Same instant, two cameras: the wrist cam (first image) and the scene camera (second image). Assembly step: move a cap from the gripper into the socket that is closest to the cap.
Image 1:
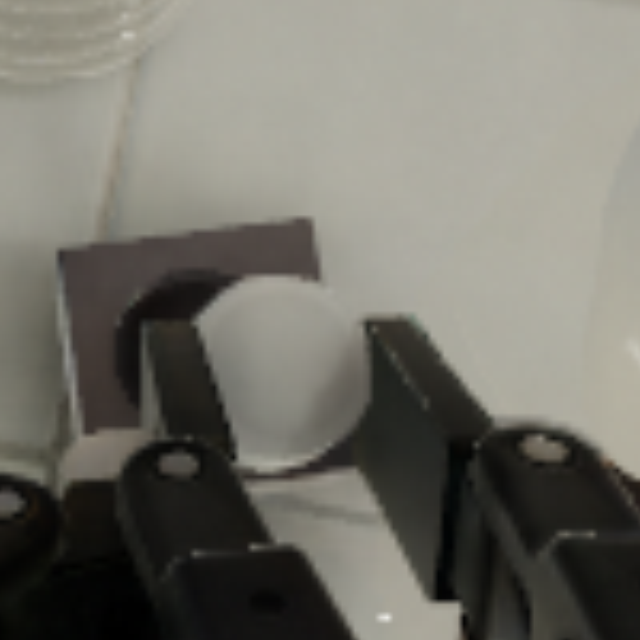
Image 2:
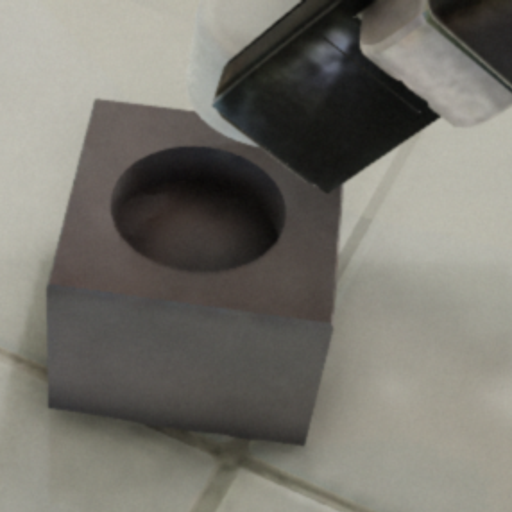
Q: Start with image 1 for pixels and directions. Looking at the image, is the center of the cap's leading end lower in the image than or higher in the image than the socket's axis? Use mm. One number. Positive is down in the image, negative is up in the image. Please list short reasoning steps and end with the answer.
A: Bottom at [263, 379], socket at [197, 351]
Gap along the axis ≈ 19.9 mm
Pushed straight in, it lands at [241, 401]
Its miss has a component of 50.2 px down in the image
Scale that way ≈ 6.21 px/mm
Offset = 50.2 / 6.21 = 8.1 mm
=> +8.1
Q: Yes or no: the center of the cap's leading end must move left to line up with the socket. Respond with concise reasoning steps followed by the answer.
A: Bottom at [263, 379], socket at [197, 351]
Gap along the axis ≈ 19.9 mm
Pushed straight in, it lands at [241, 401]
Its miss has a component of 42.6 px right
Scale that way ≈ 6.28 px/mm
Offset = 42.6 / 6.28 = 6.8 mm
=> yes
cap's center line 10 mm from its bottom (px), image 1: [277, 368]
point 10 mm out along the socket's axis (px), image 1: [205, 338]
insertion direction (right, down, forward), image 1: [-0.01, 0.22, 0.98]
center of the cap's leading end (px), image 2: [274, 90]
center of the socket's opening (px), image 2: [198, 206]
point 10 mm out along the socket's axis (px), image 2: [203, 159]
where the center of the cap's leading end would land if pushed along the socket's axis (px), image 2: [259, 188]
